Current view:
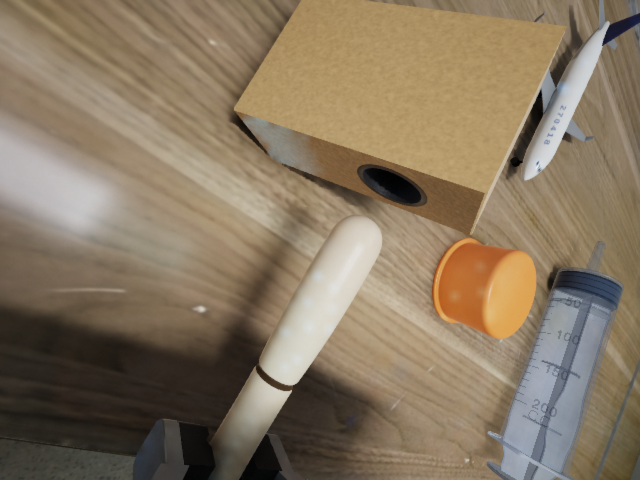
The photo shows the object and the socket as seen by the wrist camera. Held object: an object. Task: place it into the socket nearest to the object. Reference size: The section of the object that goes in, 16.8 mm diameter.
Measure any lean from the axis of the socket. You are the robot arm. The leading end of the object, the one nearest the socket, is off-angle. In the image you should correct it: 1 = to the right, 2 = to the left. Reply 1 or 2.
2
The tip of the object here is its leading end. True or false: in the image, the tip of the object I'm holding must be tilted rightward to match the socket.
False
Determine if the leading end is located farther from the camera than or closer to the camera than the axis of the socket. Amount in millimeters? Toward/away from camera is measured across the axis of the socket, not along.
6 mm closer
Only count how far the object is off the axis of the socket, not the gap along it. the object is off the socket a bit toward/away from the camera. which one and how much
toward, 6 mm
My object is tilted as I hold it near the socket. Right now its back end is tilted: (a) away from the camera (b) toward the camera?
a
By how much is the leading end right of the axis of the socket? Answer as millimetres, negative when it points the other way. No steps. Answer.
-1
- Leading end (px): x=369, y=218
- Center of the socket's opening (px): x=391, y=186
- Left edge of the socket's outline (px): x=362, y=172
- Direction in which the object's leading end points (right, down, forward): [0.51, -0.86, -0.01]
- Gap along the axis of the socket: 15 mm
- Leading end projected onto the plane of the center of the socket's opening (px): x=390, y=178
